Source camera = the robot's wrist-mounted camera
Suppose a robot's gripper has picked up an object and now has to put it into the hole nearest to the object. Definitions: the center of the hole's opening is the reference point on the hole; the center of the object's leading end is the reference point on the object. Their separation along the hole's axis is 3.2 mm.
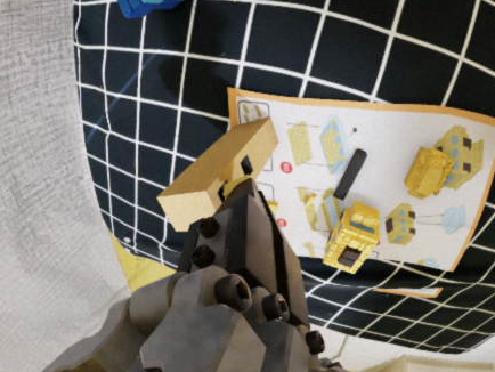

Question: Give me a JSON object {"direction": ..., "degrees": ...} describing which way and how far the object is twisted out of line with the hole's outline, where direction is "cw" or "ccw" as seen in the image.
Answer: {"direction": "ccw", "degrees": 16}
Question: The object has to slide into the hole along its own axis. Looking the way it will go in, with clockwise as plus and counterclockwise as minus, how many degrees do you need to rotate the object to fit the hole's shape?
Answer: +16°
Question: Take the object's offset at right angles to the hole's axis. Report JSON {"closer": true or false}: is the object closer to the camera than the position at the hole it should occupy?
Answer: {"closer": true}
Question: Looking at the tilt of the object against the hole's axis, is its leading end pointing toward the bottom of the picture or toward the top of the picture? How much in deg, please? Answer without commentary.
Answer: Down, 14°
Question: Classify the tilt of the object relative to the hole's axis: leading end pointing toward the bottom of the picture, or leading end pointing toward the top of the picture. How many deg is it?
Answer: Down, 14°
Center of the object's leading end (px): (229, 196)
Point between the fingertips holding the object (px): (249, 184)
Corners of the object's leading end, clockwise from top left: (224, 184), (235, 195), (233, 209), (222, 197)
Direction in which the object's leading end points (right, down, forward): [-0.85, 0.36, 0.37]
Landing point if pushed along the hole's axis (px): (222, 197)
